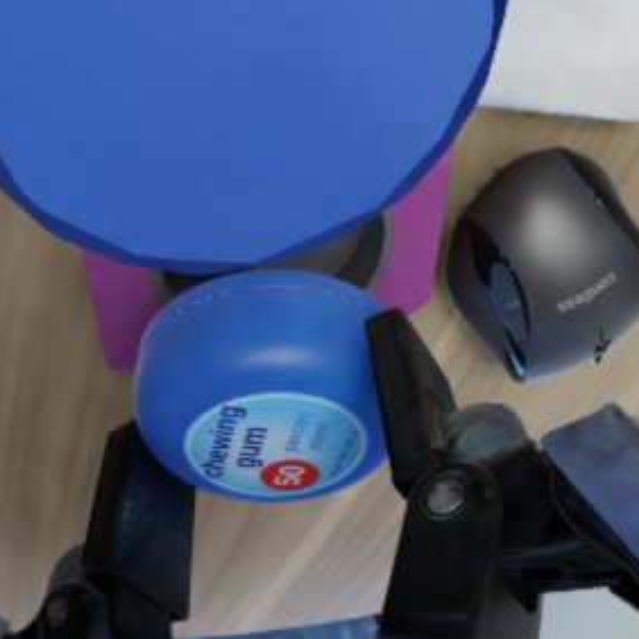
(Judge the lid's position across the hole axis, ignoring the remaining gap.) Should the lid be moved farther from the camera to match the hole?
Yes

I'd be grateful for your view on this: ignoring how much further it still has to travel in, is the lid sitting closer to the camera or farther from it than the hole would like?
closer

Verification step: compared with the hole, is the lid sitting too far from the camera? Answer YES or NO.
NO

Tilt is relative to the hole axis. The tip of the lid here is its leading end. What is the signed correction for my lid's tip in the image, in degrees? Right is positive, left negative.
-15°

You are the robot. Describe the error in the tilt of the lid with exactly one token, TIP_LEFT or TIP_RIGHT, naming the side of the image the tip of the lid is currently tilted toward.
TIP_RIGHT

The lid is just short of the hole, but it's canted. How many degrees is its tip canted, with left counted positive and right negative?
-15°

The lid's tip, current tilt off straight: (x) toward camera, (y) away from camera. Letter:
y

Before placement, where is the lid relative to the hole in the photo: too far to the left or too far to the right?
It's too far to the left.

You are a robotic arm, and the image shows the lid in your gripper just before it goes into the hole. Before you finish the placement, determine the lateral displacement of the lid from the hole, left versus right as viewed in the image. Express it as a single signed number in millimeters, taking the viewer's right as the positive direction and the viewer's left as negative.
-11 mm
